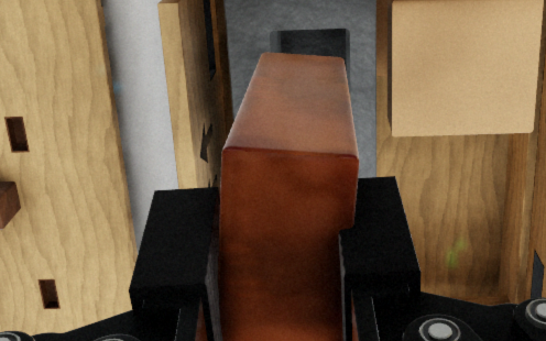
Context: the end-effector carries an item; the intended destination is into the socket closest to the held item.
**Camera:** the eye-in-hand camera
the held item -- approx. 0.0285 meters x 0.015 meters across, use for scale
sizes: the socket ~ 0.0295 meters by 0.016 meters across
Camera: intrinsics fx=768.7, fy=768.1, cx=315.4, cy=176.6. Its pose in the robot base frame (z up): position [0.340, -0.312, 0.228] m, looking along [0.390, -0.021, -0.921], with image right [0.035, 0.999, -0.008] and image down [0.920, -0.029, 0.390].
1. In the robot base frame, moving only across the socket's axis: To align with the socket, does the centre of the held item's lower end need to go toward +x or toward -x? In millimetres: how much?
-x, 0.1 mm

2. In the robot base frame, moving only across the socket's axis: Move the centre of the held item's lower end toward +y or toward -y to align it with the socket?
+y

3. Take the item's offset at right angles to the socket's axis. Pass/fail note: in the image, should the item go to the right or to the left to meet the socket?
To the right

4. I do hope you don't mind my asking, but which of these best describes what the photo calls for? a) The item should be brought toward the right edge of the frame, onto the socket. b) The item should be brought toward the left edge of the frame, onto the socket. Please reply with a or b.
a

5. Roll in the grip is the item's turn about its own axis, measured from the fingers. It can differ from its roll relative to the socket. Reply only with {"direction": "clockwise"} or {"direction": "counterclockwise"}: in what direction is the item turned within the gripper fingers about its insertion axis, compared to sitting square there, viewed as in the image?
{"direction": "clockwise"}

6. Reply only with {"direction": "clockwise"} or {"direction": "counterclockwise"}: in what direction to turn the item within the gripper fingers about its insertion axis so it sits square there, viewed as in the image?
{"direction": "counterclockwise"}

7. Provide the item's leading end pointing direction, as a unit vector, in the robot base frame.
[0.06, 0.00, -1.00]

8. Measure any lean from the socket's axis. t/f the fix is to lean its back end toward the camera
false

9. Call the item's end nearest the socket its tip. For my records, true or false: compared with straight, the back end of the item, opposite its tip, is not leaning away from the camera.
True

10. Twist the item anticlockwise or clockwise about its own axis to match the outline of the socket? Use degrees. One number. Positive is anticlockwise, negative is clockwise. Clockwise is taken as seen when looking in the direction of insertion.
6

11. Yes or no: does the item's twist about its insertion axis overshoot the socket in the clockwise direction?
Yes

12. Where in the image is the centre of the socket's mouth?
(312, 100)

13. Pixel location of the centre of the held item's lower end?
(298, 130)

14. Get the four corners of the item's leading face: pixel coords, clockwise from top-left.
(261, 50), (344, 56), (332, 204), (254, 199)

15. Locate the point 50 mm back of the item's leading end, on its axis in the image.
(286, 240)

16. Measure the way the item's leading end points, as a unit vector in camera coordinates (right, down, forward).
[0.01, -0.33, 0.94]

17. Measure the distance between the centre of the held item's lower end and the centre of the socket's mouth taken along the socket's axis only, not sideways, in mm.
17.8 mm

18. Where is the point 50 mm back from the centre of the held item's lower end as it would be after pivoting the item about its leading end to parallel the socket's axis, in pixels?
(286, 263)

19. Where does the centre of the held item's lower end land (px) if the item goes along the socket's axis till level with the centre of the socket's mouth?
(300, 101)

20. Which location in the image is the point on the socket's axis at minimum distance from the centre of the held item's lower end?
(310, 129)
